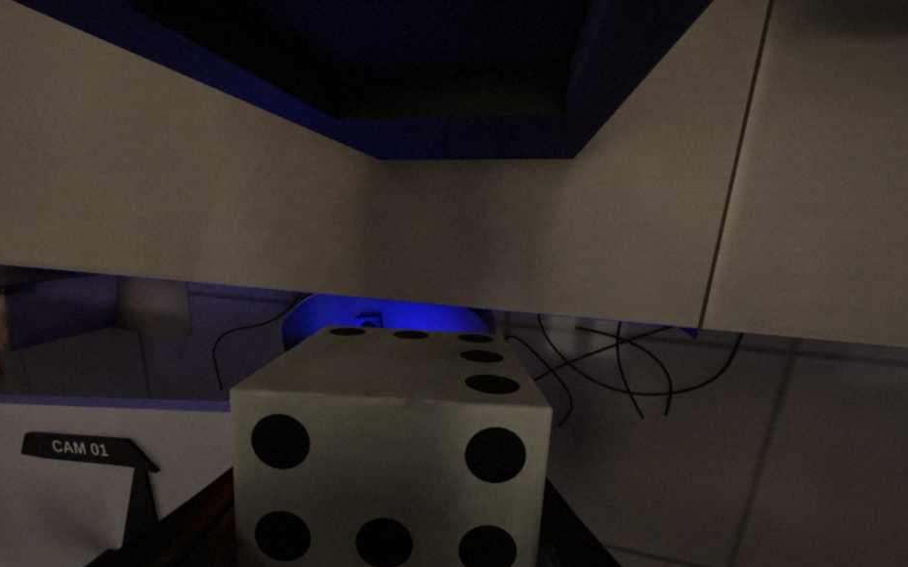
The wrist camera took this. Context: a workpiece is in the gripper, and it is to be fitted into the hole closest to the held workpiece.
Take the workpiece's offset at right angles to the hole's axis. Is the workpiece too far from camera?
Yes
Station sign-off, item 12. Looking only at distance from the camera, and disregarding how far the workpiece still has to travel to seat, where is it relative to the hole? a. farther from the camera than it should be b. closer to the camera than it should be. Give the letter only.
a
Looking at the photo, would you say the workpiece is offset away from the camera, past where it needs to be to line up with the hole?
Yes
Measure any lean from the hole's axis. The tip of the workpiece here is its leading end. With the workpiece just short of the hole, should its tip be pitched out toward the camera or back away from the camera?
Out toward the camera
